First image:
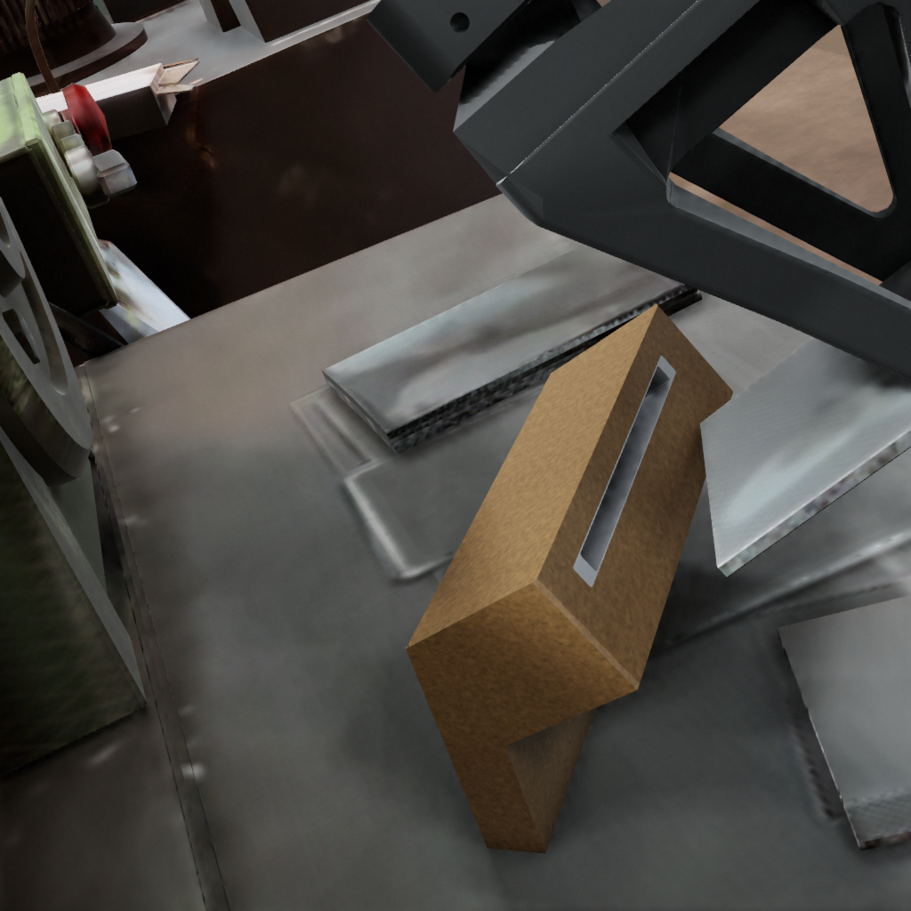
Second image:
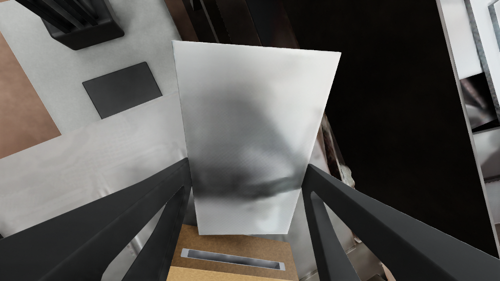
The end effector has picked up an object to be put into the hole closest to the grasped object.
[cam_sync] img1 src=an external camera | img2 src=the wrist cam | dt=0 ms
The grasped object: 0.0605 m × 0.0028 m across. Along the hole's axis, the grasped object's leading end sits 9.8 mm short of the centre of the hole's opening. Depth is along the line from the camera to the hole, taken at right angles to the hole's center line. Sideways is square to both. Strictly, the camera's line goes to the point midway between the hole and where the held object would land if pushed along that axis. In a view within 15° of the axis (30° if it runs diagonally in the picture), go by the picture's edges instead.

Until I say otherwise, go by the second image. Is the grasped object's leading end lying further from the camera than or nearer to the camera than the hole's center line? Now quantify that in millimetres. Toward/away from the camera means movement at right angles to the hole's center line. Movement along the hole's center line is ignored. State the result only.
12.2 mm further
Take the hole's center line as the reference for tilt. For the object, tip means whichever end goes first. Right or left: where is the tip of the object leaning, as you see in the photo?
right
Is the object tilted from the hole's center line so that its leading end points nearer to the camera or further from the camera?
Further
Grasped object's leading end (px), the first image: [712, 491]
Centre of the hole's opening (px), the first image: [630, 459]
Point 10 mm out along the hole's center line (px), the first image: [670, 436]
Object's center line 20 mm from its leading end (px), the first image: [799, 426]
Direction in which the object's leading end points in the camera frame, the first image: [-0.71, 0.60, 0.37]
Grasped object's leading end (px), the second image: [243, 232]
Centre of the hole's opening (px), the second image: [236, 260]
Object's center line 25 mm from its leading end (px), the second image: [245, 208]
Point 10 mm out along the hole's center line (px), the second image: [241, 251]
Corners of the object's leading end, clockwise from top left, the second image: [199, 231], [286, 230], [287, 233], [199, 235]
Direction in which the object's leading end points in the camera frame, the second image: [-0.07, 0.85, 0.52]
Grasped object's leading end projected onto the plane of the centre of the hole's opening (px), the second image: [239, 240]
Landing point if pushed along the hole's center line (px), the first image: [672, 512]
